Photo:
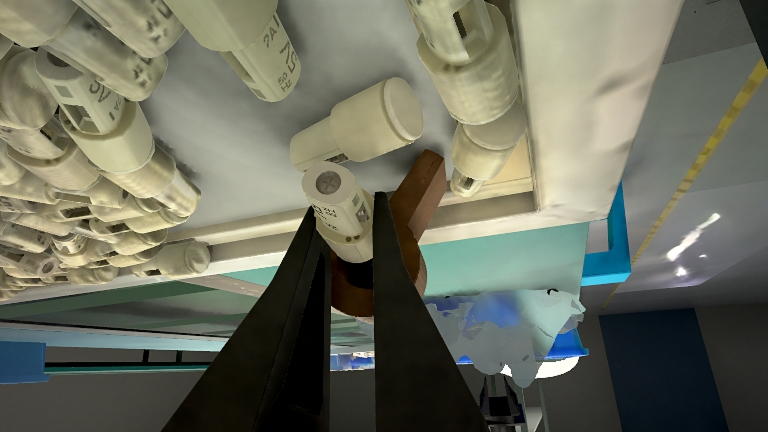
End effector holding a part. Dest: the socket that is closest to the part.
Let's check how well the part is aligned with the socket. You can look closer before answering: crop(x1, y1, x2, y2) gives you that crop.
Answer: crop(270, 170, 430, 330)
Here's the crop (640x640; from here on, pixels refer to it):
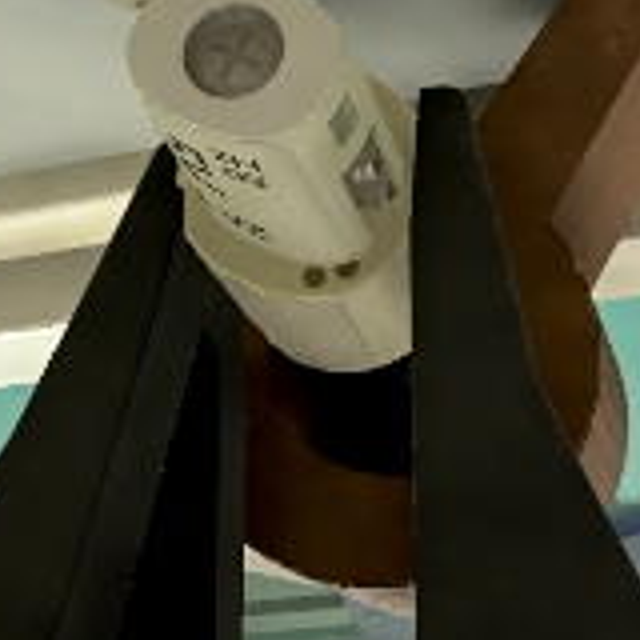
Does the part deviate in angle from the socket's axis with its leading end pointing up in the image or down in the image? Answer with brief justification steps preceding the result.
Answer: Leading end at (352, 269)
30 mm back along its center line: (282, 139)
If it were straight, that would be at (254, 153)
The difference has a component of 12.7 px up in the image
At about 13.12 px/mm, that's 12.7 / 13.12 = 1.0 mm
Its back end leans asin(1.0 / 30) = 2° that way, so its leading end points down in the image
Answer: Down
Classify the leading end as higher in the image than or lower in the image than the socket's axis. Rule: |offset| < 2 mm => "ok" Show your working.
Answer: Leading end at (352, 269), socket at (379, 361)
Gap along the axis ≈ 10.7 mm
Pushed straight in, it lands at (378, 301)
Its miss has a component of 60.5 px up in the image
Scale that way ≈ 10.47 px/mm
Offset = 60.5 / 10.47 = 5.8 mm
Answer: Higher
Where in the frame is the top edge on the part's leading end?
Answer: (354, 169)
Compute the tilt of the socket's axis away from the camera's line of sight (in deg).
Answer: 18
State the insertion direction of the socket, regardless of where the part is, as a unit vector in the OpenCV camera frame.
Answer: [0.18, 0.32, 0.93]
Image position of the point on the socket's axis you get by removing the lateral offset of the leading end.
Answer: (352, 333)
